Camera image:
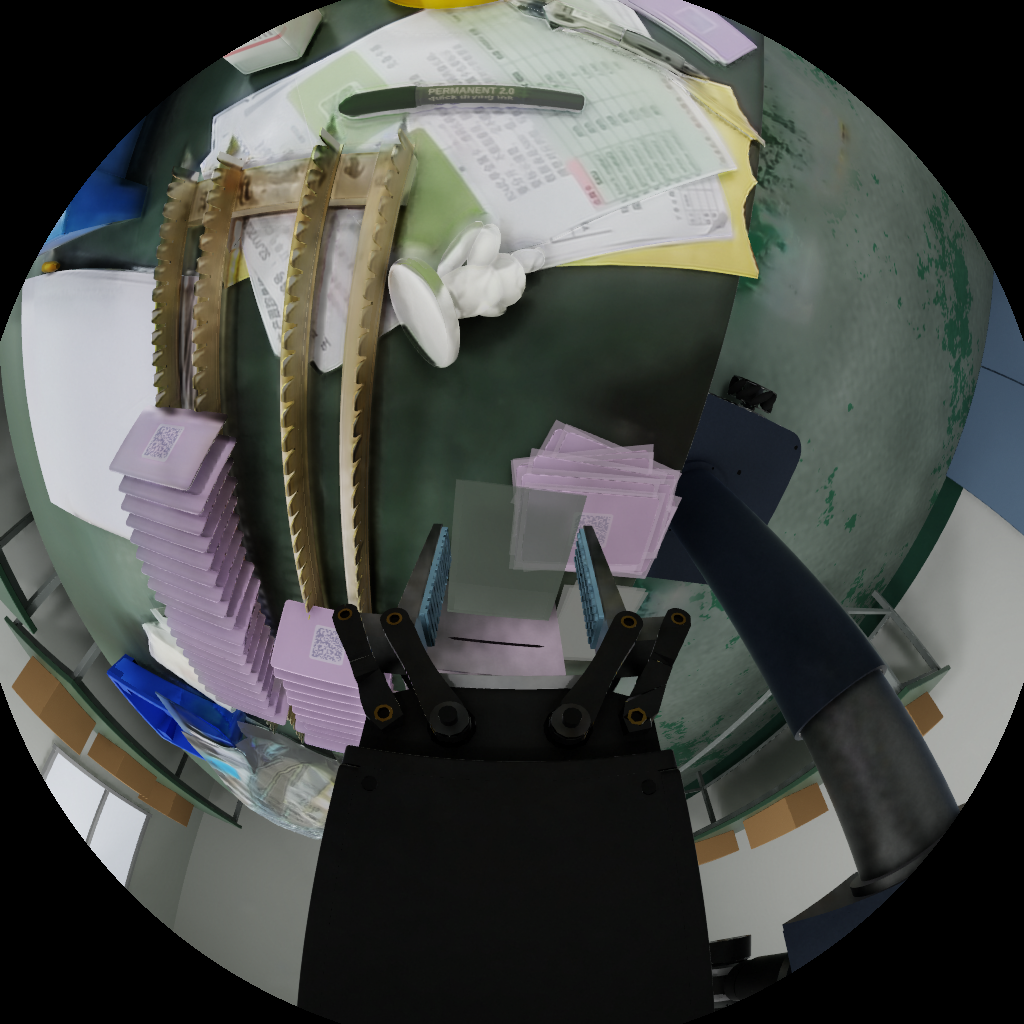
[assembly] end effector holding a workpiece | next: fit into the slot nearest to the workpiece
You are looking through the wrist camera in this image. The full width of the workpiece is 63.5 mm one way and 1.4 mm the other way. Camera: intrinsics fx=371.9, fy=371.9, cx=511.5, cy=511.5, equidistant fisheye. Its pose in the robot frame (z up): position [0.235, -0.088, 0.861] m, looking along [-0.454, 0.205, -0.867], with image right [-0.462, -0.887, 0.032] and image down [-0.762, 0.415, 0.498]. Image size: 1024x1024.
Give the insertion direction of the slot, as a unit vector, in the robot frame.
[-0.80, 0.60, 0.00]
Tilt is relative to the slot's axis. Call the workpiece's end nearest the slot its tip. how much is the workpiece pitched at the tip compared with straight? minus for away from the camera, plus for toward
-2°
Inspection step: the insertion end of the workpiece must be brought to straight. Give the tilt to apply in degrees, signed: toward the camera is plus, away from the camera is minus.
2°
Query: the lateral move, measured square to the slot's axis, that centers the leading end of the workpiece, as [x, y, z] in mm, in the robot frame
[-1.4, -1.8, 0.3]
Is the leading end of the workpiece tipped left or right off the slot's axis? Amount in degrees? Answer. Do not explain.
0°
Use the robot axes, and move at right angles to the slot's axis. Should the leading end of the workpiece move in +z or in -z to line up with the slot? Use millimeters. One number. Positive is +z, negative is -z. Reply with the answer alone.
0.3
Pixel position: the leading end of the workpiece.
(498, 616)
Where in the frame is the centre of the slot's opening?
(496, 642)
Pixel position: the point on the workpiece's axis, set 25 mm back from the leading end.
(503, 588)
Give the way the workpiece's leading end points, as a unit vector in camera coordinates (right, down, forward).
[-0.15, 0.84, 0.52]
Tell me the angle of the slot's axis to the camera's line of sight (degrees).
41
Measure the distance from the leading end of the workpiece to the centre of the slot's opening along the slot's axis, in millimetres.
25.0
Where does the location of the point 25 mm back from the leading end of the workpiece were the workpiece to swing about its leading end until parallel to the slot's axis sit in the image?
(504, 587)
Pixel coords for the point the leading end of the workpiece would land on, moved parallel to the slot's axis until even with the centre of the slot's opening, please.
(493, 642)
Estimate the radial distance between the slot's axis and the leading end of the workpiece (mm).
2.3
